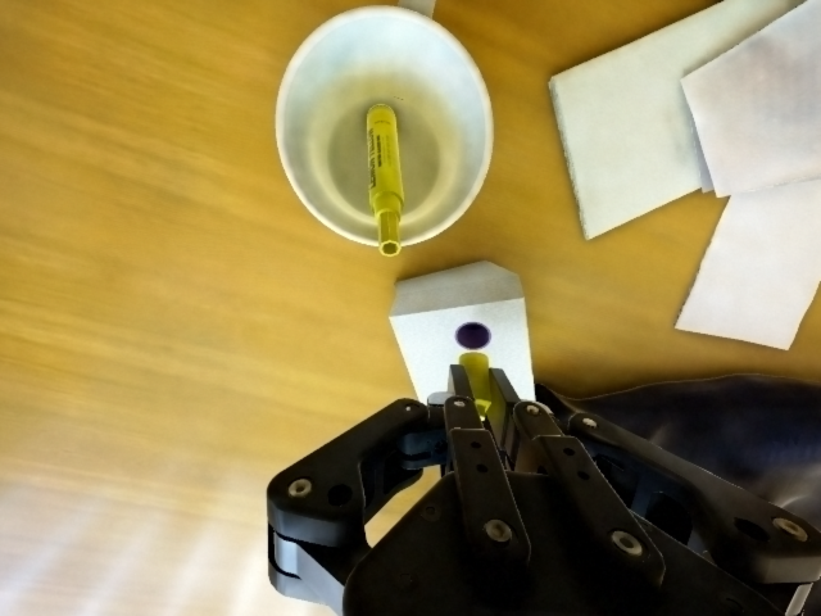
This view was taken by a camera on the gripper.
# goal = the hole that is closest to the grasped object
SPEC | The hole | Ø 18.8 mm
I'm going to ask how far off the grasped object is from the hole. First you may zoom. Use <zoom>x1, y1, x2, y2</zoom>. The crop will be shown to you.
<zoom>410, 280, 540, 410</zoom>
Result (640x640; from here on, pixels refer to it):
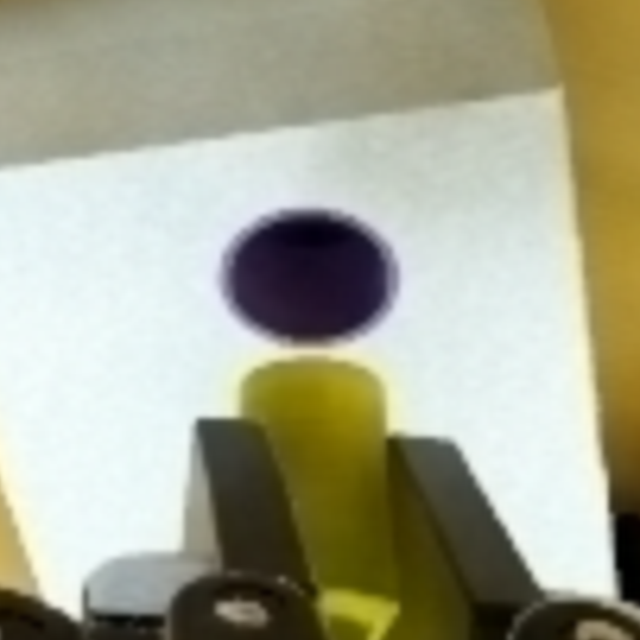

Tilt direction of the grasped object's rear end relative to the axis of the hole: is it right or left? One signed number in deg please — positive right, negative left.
1

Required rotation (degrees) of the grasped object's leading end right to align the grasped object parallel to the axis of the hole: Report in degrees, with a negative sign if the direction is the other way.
1

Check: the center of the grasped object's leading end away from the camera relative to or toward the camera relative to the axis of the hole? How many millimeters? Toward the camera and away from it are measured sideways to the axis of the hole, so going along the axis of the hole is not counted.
1.7 mm toward

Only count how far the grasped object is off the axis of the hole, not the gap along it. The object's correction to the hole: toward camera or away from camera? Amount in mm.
Away from camera, 1.7 mm.

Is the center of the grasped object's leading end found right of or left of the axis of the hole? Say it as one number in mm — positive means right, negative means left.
0.2

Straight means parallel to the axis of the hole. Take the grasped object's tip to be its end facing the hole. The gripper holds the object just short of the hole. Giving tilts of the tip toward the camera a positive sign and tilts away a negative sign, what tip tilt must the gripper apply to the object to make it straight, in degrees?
-21°

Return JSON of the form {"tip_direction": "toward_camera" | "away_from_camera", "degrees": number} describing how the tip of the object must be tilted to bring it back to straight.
{"tip_direction": "away_from_camera", "degrees": 21}

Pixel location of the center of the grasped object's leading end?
(310, 391)

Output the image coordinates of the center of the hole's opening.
(308, 280)

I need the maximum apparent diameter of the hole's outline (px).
159

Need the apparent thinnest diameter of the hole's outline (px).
124

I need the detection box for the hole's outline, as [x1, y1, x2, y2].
[229, 216, 388, 340]

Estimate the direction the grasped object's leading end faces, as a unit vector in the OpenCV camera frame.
[0.08, -0.80, 0.59]

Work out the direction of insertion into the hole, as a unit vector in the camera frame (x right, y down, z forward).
[0.15, -0.54, 0.83]

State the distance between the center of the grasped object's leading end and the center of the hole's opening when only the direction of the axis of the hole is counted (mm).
21.8

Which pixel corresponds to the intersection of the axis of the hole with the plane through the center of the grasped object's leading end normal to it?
(309, 403)

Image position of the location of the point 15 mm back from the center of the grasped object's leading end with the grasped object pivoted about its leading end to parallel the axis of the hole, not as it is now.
(311, 491)

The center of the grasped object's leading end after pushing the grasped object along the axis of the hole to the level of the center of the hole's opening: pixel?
(309, 268)
